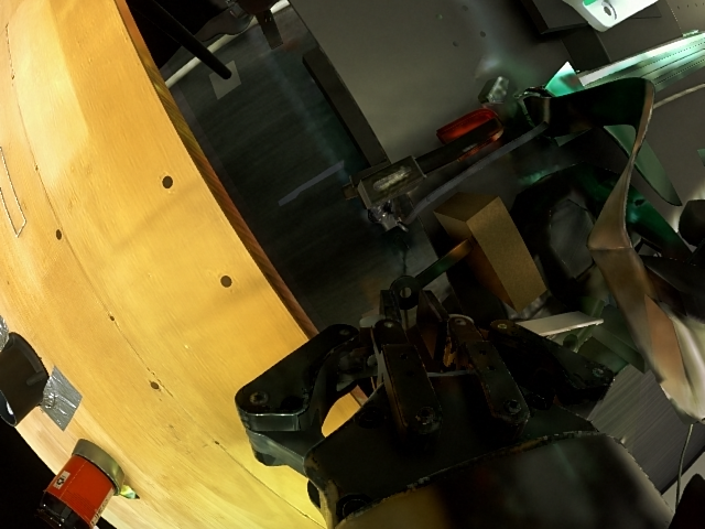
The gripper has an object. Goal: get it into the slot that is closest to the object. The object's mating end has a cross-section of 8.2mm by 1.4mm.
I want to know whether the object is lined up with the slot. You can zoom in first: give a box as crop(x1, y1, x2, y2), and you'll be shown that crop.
crop(390, 190, 510, 310)
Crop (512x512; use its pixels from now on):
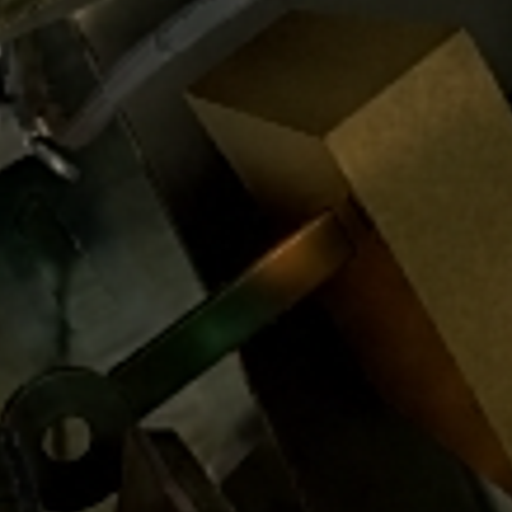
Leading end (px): (345, 229)
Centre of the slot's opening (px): (360, 214)
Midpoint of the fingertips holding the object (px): (62, 500)
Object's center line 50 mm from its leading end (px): (39, 463)
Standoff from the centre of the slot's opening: 1.9 mm
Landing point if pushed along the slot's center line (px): (356, 220)
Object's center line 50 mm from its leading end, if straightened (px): (37, 461)
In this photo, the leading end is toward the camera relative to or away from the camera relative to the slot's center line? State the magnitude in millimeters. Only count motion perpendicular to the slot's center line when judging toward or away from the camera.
Can't tell exactly from this view: somewhere between 2.0 mm away and 14.0 mm away. A closer look or another angle would help.
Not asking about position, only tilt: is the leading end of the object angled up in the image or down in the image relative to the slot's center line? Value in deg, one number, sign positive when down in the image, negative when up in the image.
0
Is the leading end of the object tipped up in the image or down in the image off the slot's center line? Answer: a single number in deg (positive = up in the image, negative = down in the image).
0
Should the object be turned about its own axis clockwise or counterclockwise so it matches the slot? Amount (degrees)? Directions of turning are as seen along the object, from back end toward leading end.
Can't tell exactly from this view: somewhere between 19° clockwise and 16° counterclockwise. I'd look again from closer, or from another side.
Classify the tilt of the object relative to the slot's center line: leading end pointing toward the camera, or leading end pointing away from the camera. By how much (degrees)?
0°
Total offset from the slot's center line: 3.7 mm
